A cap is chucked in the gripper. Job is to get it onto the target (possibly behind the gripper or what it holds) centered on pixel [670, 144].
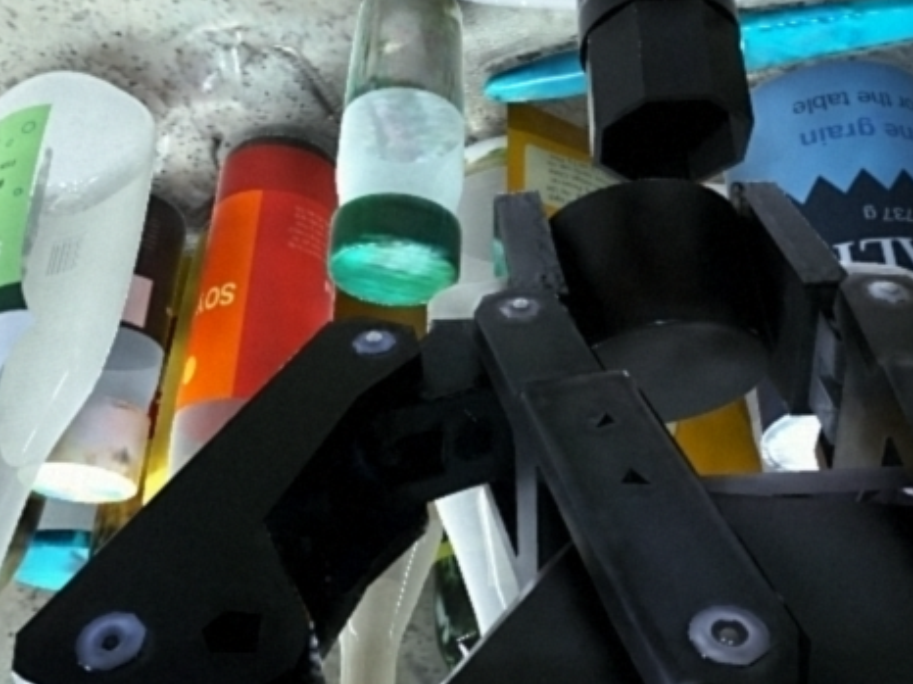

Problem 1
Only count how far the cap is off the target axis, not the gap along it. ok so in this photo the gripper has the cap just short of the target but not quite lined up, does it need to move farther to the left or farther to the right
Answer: farther to the right

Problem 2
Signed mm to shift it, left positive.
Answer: -7.8 mm

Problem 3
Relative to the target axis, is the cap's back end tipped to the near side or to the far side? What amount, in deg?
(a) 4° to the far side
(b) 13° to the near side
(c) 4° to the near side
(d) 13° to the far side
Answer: c

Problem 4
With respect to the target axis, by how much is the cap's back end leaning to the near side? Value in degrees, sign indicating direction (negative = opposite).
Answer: 4

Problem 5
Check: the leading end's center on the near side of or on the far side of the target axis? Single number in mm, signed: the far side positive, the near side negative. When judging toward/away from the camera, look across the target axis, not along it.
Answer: -2.1

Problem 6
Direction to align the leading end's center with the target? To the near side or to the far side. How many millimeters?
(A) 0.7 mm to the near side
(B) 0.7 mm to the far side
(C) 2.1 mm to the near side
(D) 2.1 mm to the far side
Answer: D

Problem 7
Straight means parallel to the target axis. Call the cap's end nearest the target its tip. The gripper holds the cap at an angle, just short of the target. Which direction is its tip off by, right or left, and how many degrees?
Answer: Left, 5 degrees

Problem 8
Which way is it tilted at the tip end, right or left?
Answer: left

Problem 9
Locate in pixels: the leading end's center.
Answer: (633, 243)

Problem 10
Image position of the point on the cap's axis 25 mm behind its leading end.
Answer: (660, 376)

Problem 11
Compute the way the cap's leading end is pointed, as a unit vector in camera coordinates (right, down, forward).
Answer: [-0.04, -0.79, 0.61]

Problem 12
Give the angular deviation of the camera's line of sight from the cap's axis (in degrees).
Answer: 55°

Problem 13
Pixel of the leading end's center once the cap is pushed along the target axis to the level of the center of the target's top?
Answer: (624, 142)
